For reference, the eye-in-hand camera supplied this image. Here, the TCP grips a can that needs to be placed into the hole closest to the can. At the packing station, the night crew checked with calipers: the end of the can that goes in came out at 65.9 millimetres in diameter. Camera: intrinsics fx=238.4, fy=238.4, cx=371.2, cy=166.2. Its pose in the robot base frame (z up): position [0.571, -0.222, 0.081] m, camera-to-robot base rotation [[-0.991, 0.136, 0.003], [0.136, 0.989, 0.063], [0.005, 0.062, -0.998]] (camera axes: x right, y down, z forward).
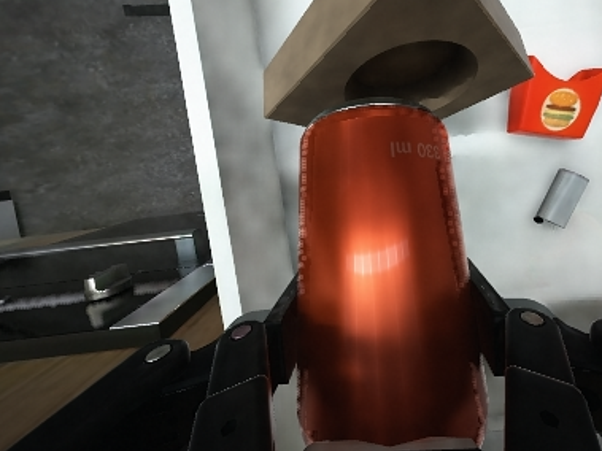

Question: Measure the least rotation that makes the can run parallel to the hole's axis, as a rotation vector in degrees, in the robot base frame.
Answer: [0, -1, 3]
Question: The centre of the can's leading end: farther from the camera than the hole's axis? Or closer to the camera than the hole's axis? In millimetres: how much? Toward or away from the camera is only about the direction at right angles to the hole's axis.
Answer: Closer, 7 mm
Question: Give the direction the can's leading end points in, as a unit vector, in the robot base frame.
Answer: [-0.06, -0.95, -0.31]
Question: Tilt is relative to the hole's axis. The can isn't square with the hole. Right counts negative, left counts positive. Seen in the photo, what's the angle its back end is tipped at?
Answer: 4°
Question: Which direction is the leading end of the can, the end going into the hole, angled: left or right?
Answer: right
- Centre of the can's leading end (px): (372, 125)
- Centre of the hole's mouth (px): (408, 90)
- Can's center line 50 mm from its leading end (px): (380, 234)
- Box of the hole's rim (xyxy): [344, 40, 477, 119]
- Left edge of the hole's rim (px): (346, 103)
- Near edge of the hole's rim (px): (408, 43)
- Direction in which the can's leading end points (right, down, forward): [-0.07, -0.97, 0.25]
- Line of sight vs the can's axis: 66°
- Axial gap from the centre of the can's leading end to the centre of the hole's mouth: 19 mm
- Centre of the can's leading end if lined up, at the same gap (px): (415, 123)
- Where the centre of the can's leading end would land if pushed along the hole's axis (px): (367, 90)
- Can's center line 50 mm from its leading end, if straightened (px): (387, 233)
